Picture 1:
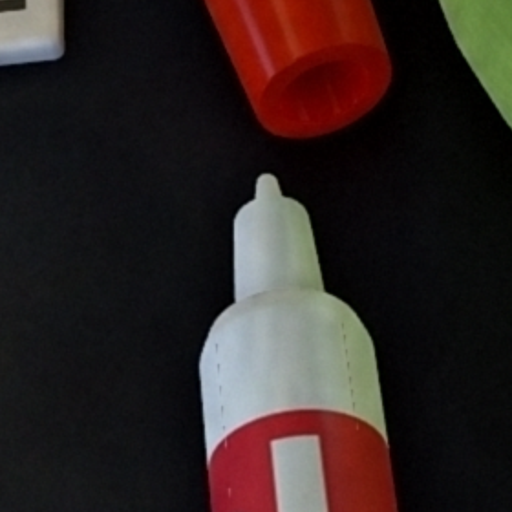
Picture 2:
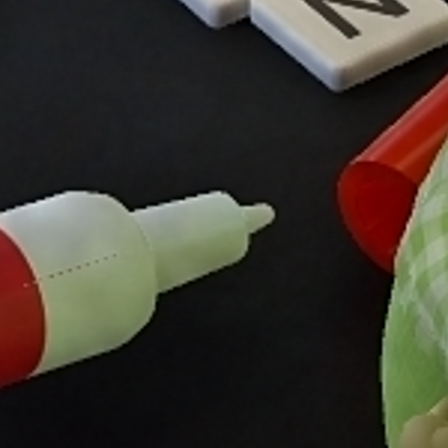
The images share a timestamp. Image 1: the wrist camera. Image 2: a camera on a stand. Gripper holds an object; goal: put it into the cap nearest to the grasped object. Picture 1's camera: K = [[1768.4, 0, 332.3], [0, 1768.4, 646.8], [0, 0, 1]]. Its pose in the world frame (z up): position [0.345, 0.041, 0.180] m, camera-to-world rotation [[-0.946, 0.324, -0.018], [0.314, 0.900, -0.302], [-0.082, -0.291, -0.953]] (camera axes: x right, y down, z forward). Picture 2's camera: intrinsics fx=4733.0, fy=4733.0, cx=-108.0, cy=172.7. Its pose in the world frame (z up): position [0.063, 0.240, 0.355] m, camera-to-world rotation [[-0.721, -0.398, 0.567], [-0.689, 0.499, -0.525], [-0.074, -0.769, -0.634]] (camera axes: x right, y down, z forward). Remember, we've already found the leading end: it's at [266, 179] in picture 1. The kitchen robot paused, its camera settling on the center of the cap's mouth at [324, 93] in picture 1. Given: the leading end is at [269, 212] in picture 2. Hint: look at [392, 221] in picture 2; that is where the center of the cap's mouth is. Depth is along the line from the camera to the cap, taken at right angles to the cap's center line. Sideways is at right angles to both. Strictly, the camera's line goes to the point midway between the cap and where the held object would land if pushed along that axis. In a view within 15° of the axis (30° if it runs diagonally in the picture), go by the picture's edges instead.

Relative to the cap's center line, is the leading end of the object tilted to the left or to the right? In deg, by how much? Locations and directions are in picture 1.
10° right
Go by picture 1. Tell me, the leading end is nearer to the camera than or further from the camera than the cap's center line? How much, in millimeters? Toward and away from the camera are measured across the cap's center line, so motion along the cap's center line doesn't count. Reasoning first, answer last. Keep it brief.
Picture 1: leading end at [266, 179], cap at [324, 93]
Picture 2: leading end at [269, 212], cap at [392, 221]
Let g be the gap along the axis, d the offset away from picture 1's camera, and s the offset to the right in picture 1
s ≈ -9.4 mm
In picture 1 it looks 5.9 mm out along the axis: 0.83 g + 0.56 d + 0.02 s = 5.9
In picture 2 it looks -9.4 mm across the axis (down is positive): 0.68 d + 0.73 s = -9.4
Solving: g = 9.9 mm, d = -3.7 mm
Answer: 3.7 mm nearer
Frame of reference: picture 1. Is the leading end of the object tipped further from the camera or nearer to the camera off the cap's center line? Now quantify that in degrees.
13° further
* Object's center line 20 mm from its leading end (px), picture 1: [282, 321]
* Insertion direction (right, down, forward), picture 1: [-0.31, -0.90, 0.30]
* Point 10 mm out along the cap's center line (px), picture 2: [335, 267]
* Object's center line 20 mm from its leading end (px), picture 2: [128, 257]
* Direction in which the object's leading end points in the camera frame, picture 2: [0.82, -0.24, 0.52]
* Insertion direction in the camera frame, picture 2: [0.69, -0.50, 0.52]
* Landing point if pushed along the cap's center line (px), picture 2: [325, 169]
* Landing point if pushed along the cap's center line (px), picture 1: [239, 106]
